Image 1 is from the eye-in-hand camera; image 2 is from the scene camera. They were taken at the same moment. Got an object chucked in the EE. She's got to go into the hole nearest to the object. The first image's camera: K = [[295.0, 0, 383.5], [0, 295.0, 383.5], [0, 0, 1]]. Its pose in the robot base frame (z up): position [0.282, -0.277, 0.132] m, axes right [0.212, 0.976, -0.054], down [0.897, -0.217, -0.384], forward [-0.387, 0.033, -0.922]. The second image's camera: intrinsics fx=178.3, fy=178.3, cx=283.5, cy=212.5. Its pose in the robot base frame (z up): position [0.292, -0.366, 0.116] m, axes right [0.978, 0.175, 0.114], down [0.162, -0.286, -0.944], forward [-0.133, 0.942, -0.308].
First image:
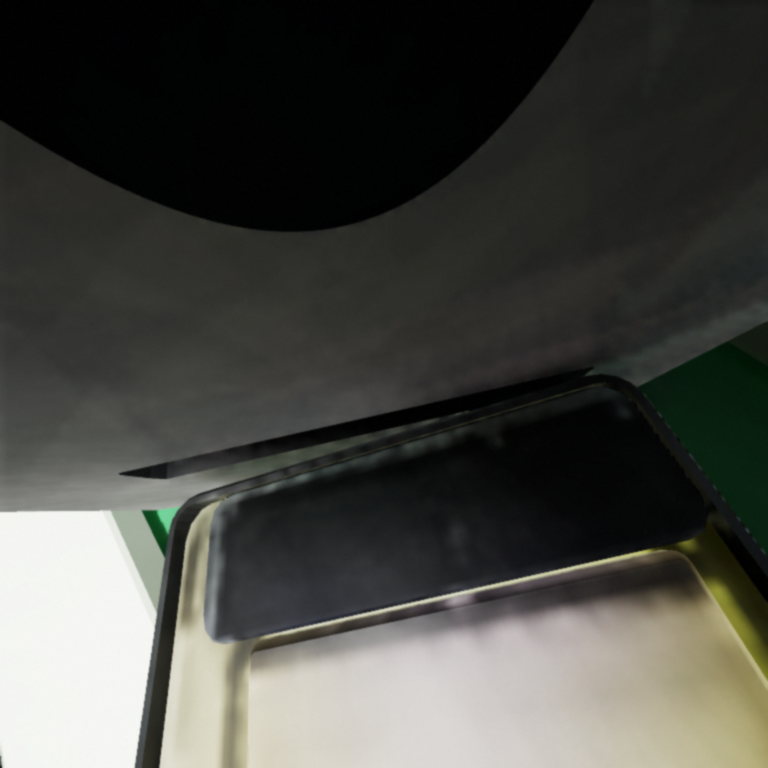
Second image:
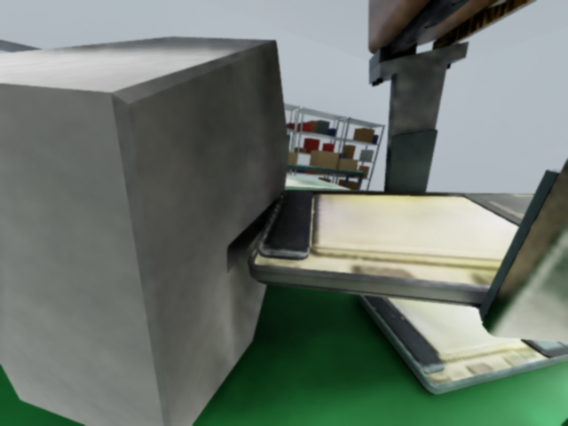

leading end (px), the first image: [380, 445]
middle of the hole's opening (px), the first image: [366, 426]
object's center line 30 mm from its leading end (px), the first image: [430, 678]
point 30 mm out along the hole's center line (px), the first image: [407, 634]
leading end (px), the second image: [270, 220]
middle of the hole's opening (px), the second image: [262, 220]
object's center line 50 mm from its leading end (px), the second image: [369, 225]
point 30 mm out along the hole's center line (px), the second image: [319, 230]
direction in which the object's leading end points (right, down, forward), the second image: [-0.99, -0.04, 0.17]
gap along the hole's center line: 3.8 mm
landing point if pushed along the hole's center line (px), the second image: [263, 219]
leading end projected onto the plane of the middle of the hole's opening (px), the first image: [376, 424]

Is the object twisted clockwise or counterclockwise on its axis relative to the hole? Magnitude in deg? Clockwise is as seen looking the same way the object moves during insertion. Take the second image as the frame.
counterclockwise, 11°

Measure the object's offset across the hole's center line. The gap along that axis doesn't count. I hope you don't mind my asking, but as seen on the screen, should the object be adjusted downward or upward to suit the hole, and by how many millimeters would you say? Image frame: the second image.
Downward, 0.7 mm

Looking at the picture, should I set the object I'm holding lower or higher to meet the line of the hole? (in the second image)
lower

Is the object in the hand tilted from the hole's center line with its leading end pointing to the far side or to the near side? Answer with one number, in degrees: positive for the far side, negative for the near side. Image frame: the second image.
3

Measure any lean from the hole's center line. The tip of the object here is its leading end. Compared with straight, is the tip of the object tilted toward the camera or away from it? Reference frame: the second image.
The tip is tilted 3° away from the camera.

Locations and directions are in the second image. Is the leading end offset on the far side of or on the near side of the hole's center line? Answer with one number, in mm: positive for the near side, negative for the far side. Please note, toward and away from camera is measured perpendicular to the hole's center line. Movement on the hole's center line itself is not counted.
-1.7

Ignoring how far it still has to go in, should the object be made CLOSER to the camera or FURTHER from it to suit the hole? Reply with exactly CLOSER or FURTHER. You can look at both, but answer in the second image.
CLOSER
